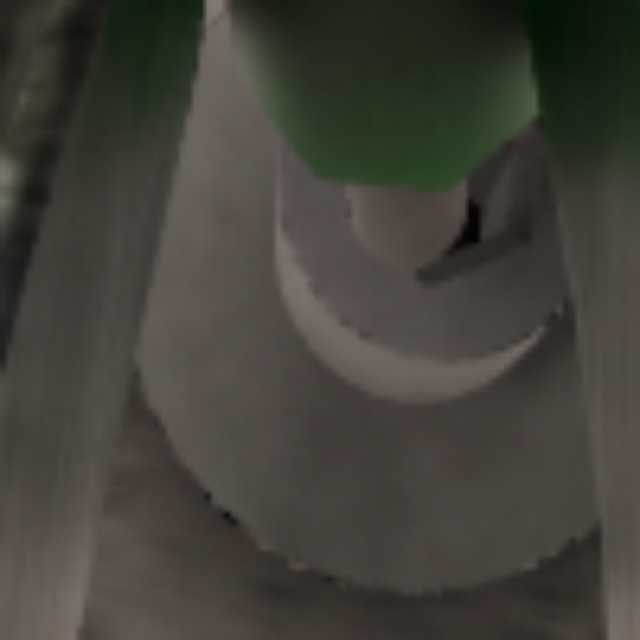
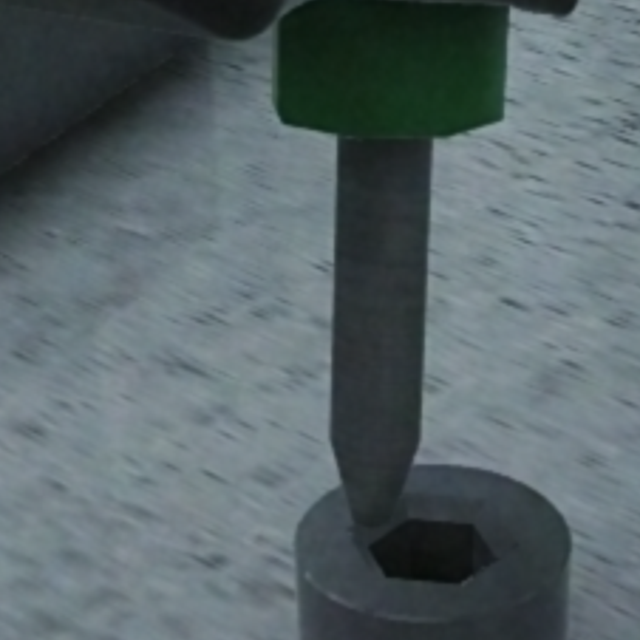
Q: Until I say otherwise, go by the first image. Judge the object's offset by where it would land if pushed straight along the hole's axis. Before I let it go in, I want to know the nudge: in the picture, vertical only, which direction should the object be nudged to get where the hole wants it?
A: Up
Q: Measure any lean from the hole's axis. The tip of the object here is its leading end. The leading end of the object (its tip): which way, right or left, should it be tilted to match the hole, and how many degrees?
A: Left, 4°
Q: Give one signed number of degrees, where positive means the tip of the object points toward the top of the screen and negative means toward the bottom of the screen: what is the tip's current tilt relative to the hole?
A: -12
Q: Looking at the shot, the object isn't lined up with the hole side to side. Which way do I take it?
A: Right
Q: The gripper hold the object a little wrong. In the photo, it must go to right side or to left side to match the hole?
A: Right side
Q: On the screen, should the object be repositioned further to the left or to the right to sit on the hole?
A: It should be repositioned further to the right.
